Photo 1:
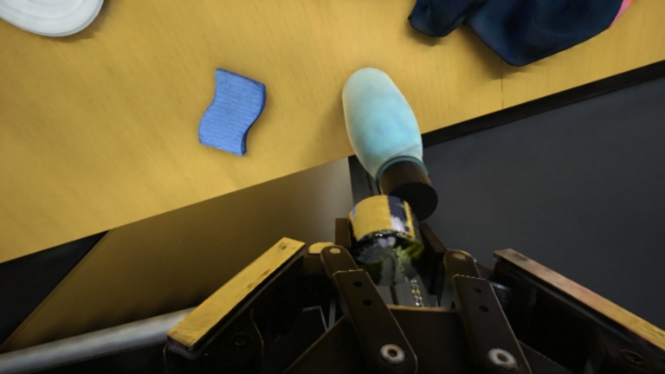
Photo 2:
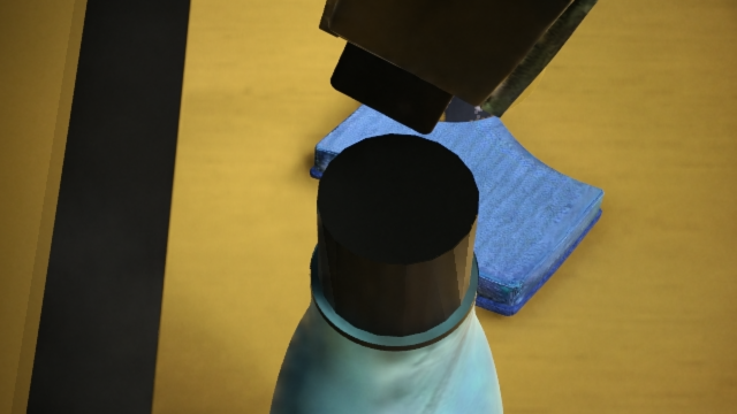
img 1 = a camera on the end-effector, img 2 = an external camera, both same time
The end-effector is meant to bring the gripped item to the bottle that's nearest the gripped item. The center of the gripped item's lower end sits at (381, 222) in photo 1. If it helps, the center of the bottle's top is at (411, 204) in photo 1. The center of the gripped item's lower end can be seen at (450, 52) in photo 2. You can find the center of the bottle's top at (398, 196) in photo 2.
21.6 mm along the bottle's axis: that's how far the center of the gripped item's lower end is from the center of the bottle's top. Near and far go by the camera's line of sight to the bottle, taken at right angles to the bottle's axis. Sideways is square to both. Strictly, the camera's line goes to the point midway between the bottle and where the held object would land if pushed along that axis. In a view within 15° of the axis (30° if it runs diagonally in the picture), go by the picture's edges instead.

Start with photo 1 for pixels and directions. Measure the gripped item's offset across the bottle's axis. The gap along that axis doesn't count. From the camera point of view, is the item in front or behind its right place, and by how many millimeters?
In front, 10.7 mm
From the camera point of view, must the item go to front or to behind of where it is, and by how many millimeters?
To behind, 10.7 mm
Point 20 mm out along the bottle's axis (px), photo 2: (401, 137)
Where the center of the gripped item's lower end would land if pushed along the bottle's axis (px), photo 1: (376, 200)
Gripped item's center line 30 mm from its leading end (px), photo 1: (386, 263)
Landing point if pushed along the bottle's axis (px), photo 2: (444, 119)
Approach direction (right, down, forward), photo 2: [-0.01, 0.57, 0.82]
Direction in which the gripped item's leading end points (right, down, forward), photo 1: [0.05, -0.56, 0.83]
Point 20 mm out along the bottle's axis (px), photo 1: (419, 224)
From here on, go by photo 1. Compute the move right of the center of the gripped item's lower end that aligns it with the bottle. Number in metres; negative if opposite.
0.0202
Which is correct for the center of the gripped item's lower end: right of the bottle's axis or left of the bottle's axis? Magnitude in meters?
Left, 0.0202 m
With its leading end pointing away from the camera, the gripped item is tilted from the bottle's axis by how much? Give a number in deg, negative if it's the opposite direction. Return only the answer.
-0.4
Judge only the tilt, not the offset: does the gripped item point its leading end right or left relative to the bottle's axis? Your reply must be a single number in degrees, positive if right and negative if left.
4.1
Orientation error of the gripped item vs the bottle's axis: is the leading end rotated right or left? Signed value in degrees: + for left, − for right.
-4.1
